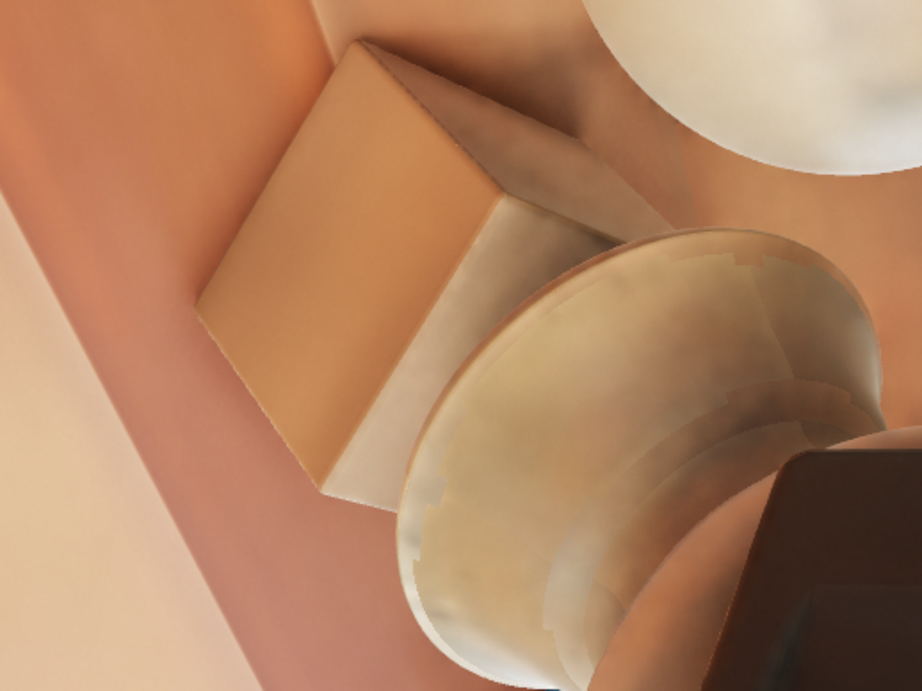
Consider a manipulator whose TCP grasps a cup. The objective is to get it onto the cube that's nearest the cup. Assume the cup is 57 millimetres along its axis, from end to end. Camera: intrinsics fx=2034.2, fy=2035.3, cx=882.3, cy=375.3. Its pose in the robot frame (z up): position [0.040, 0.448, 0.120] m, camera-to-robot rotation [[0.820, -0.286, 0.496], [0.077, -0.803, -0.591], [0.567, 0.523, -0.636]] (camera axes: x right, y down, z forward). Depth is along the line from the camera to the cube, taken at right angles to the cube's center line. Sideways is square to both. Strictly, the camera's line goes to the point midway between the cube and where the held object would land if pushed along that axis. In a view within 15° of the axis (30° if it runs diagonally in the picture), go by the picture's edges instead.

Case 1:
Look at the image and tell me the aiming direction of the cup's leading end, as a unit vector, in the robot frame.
[0.01, 0.00, -1.00]
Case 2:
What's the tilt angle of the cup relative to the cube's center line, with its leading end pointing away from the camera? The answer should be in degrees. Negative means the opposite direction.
0
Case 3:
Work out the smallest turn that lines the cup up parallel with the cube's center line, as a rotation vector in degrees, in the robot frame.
[0, 1, 0]
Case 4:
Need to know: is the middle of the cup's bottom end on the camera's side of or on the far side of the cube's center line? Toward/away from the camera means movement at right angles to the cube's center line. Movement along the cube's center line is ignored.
Camera's side
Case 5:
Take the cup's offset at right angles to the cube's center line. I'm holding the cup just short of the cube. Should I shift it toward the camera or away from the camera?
I should shift it away from the camera.
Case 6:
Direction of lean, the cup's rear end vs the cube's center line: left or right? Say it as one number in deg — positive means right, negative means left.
0
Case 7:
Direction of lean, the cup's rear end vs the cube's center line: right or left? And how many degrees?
0°
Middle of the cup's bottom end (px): (641, 454)
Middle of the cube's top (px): (540, 390)
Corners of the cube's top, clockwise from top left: (508, 190), (746, 297), (568, 562), (314, 493)
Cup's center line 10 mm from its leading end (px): (707, 529)
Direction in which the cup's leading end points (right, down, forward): [-0.56, -0.53, 0.64]
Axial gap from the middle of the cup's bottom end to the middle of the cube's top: 18.4 mm
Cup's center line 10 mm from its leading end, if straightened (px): (708, 529)
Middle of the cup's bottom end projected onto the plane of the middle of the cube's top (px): (531, 332)
